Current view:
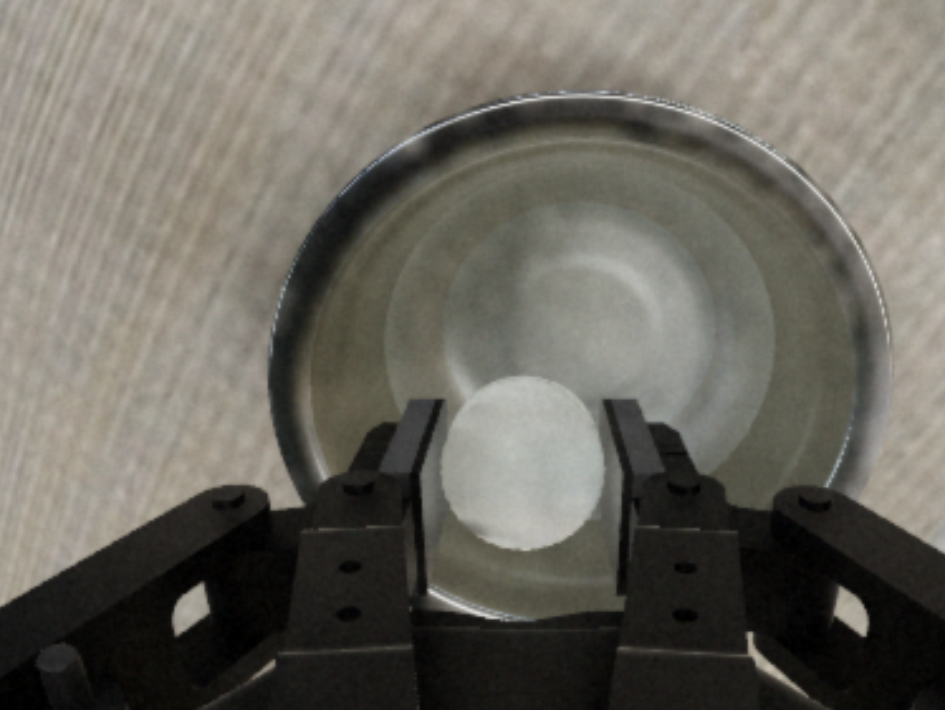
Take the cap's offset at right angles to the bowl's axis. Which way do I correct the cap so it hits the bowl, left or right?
right
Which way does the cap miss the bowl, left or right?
left
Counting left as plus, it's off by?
12.1 mm
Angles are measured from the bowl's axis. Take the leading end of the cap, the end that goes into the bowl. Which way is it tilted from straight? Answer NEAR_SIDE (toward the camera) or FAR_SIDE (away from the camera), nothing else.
FAR_SIDE
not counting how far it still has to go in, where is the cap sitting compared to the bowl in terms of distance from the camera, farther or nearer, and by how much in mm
farther, 1.1 mm
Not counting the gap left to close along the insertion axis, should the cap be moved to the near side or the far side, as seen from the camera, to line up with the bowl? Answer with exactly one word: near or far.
near
